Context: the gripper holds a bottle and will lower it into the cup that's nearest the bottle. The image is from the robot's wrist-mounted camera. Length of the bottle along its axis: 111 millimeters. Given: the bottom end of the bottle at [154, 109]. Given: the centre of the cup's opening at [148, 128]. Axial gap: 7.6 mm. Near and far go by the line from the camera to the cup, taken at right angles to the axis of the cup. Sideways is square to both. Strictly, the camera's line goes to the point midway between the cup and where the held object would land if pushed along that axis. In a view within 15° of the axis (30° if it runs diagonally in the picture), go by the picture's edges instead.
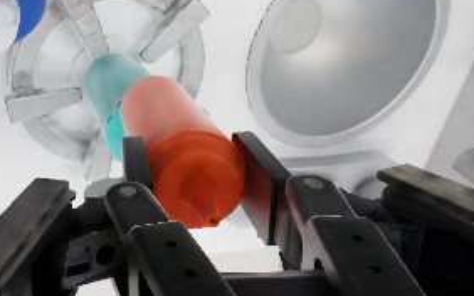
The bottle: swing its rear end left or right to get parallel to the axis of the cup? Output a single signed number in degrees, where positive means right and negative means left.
4
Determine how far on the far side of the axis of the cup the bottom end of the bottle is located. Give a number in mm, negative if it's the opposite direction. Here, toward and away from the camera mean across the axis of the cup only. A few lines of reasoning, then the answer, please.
Leading end at [154, 109], cup at [148, 128]
Gap along the axis ≈ 7.6 mm
Pushed straight in, it lands at [149, 103]
Its miss has a component of 20.0 px to the near side
Scale that way ≈ 1.59 px/mm
Offset = 20.0 / 1.59 = 12.6 mm
=> -12.6
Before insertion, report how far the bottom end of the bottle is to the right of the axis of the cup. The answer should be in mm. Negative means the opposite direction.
8.4
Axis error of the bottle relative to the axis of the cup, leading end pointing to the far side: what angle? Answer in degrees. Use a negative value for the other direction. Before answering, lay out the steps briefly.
Leading end at [154, 109]
50 mm back along its center line: [174, 144]
If it were straight, that would be at [200, 164]
The difference has a component of 27.8 px to the near side
At about 1.93 px/mm, that's 27.8 / 1.93 = 14.4 mm
Its rear end leans asin(14.4 / 50) = 17° that way, so its leading end points to the far side
=> 17
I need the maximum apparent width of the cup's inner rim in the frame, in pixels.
87 px
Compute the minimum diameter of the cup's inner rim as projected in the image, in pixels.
70 px
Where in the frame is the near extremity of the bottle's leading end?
[134, 82]
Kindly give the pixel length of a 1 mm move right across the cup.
1.9
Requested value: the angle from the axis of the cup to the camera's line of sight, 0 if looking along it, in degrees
36°
